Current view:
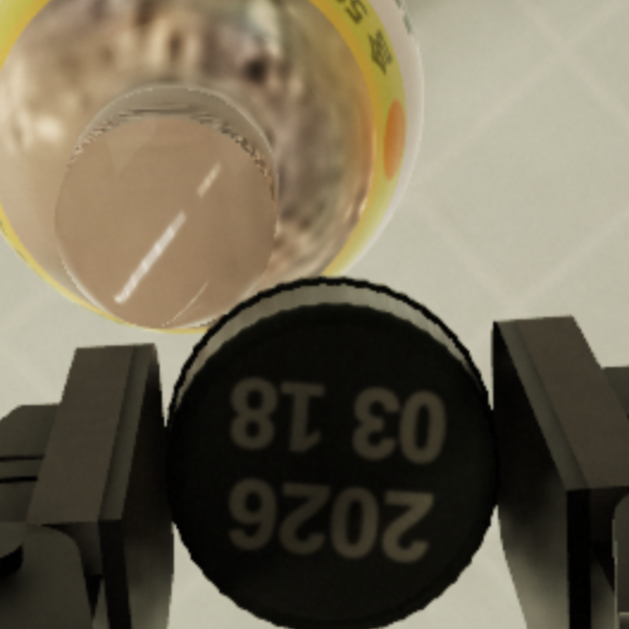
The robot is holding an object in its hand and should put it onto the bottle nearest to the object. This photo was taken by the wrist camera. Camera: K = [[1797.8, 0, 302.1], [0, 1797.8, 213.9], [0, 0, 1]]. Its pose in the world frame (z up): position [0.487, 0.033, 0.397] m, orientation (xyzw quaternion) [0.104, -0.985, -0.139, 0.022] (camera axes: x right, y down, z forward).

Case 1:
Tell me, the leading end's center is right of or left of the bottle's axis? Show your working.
Leading end at (329, 437), bottle at (164, 225)
Gap along the axis ≈ 38.5 mm
Pushed straight on, it lands at (319, 303)
Its miss has a component of 159.2 px right
Scale that way ≈ 8.84 px/mm
Offset = 159.2 / 8.84 = 18.0 mm
=> right

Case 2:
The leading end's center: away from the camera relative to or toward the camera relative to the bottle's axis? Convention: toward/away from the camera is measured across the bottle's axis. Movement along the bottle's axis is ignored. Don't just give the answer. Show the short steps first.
Leading end at (329, 437), bottle at (164, 225)
Gap along the axis ≈ 38.5 mm
Pushed straight on, it lands at (319, 303)
Its miss has a component of 68.4 px away from the camera
Scale that way ≈ 8.41 px/mm
Offset = 68.4 / 8.41 = 8.1 mm
=> away

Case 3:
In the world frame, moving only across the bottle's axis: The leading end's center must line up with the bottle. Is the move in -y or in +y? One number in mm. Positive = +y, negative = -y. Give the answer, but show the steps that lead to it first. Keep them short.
Move right ≈ -18.0 mm, along [-0.99, -0.15, 0.00]
Move away from the camera ≈ -8.1 mm, along [-0.15, 0.99, 0.00]
y: -18.0 × -0.15 + -8.1 × 0.99 = -5.3 mm
=> -5.3

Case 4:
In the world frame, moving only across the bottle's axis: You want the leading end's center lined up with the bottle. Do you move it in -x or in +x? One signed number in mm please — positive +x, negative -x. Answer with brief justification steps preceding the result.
Move right ≈ -18.0 mm, along [-0.99, -0.15, 0.00]
Move away from the camera ≈ -8.1 mm, along [-0.15, 0.99, 0.00]
x: -18.0 × -0.99 + -8.1 × -0.15 = 19.0 mm
=> 19.0

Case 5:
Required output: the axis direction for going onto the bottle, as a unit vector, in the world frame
[0.00, 0.00, -1.00]

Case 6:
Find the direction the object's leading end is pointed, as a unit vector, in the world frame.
[-0.05, 0.23, -0.97]

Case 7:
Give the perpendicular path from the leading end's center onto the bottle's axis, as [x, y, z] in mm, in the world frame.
[19.0, -5.4, 0.0]

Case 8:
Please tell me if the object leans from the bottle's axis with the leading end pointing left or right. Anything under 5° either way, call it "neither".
neither

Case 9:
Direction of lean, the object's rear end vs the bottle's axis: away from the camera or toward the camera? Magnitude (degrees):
13° toward

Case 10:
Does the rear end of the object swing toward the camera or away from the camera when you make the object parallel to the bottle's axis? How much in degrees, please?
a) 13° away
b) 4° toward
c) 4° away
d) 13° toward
a
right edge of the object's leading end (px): (492, 446)
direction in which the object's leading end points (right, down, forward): [-0.01, -0.05, 1.00]
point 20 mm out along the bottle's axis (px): (153, 281)
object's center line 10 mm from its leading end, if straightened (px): (332, 482)
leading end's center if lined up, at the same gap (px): (140, 344)
